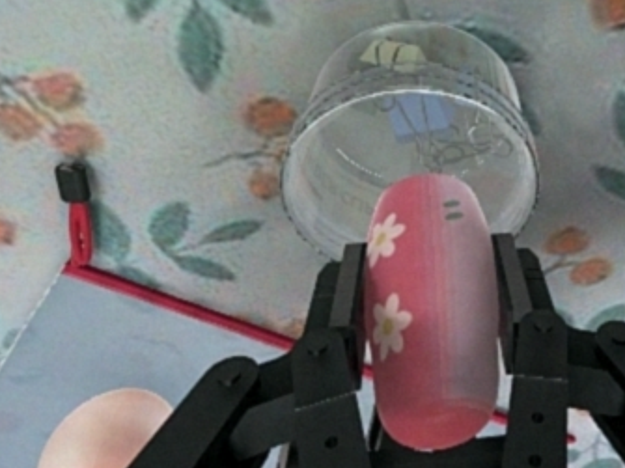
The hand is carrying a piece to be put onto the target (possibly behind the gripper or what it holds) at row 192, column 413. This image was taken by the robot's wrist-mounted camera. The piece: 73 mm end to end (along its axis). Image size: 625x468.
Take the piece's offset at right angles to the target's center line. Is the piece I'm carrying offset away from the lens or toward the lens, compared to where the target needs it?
It's offset toward the lens.
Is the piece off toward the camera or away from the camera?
toward the camera
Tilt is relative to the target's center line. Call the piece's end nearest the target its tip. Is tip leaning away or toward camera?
toward
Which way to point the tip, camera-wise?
Away from the camera.
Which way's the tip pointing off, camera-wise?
Toward the camera.
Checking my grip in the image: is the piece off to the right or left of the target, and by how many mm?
Right, 5.0 mm
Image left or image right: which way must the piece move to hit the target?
Image left
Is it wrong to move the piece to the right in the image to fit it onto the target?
Yes
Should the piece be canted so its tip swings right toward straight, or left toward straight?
Right
